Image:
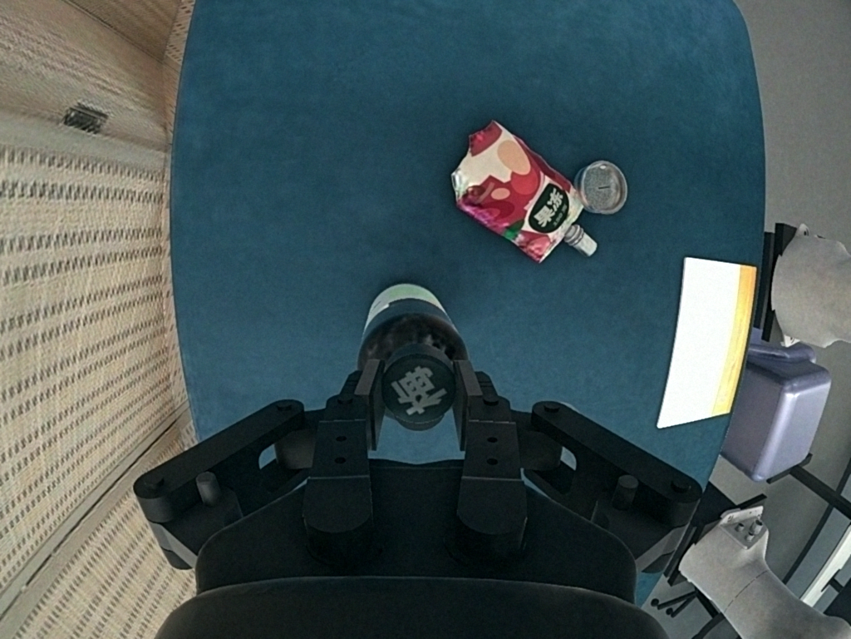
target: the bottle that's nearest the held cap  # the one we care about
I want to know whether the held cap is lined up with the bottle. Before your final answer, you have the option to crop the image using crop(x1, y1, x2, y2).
crop(320, 250, 540, 470)
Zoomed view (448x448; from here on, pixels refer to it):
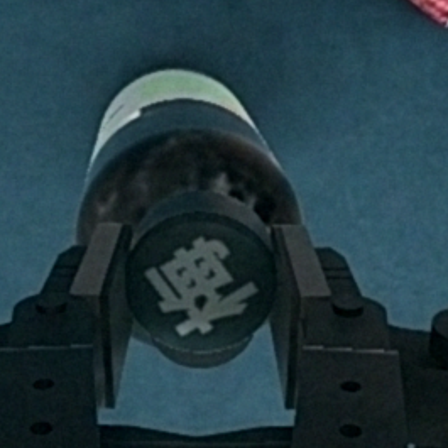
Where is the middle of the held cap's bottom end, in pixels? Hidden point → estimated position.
(201, 257)
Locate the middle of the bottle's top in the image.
(202, 321)
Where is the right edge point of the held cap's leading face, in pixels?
(272, 247)
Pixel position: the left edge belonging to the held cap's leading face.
(131, 267)
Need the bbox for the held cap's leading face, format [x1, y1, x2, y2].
[130, 190, 272, 320]
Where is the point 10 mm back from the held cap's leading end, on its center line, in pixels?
(200, 277)
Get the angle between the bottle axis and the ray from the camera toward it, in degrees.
26.9
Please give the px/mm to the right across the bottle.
4.6
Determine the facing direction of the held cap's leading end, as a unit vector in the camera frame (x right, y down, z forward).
[0.00, -0.25, 0.97]
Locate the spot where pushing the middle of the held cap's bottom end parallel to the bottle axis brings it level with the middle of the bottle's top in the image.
(200, 252)
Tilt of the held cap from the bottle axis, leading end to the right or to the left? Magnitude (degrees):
4.8 degrees right
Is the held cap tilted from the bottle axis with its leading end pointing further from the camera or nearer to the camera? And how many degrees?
0.2 degrees nearer
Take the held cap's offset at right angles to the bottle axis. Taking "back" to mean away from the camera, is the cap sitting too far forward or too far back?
too far forward
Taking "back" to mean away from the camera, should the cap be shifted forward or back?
back
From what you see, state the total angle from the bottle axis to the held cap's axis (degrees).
4.8
